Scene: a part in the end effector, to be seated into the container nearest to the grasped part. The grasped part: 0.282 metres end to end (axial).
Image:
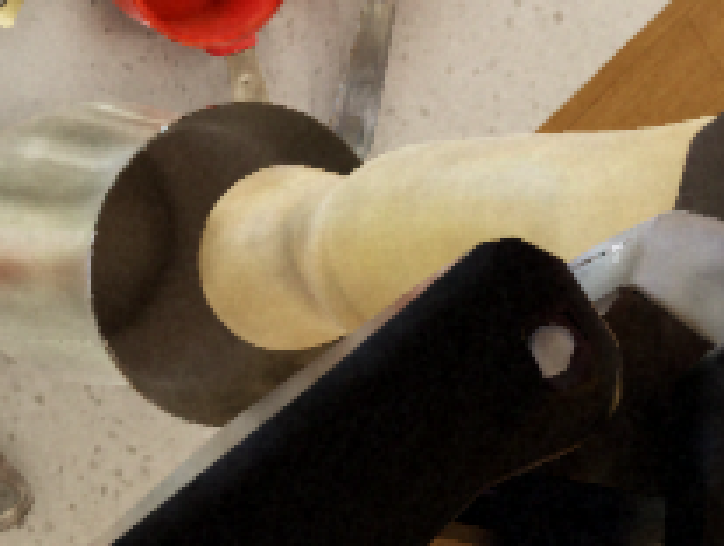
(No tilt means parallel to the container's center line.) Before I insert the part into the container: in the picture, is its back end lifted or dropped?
Lifted
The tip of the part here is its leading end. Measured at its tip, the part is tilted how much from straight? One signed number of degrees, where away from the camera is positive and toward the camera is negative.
+10°
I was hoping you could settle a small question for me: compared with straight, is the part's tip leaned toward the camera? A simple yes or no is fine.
No
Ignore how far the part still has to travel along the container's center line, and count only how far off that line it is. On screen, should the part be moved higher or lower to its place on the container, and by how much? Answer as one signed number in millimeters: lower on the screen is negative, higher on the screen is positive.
-3 mm
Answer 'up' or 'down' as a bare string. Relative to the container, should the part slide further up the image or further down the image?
down
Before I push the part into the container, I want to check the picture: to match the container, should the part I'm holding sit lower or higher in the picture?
lower
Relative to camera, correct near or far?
Far
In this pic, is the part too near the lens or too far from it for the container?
Too near
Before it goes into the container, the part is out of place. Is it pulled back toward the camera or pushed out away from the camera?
Pulled back
